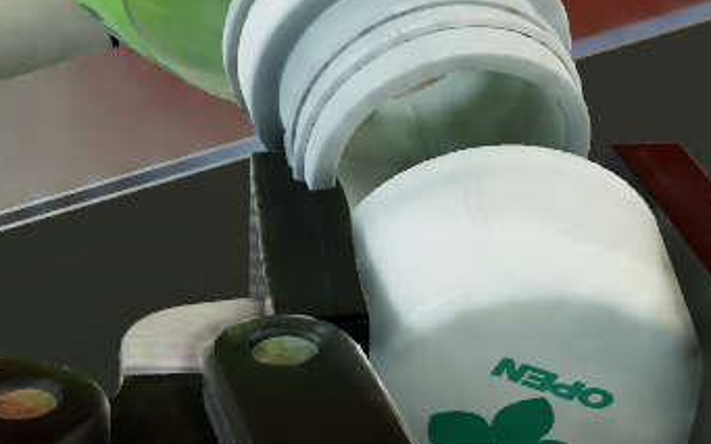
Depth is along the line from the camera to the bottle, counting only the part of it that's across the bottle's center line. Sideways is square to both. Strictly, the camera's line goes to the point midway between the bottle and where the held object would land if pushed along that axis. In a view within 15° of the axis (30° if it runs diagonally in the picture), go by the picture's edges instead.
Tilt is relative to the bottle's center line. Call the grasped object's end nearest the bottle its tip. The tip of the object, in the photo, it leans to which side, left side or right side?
right

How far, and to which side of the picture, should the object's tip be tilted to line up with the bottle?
7° to the left

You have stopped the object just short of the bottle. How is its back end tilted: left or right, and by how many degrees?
Left, 7°

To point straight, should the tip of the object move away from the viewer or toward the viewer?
toward

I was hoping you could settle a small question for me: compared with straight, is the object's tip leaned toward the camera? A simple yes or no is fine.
No

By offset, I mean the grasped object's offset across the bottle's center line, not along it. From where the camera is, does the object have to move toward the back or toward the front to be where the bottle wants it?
front

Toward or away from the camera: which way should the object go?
Toward the camera

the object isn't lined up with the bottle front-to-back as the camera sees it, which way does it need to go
forward, toward the camera
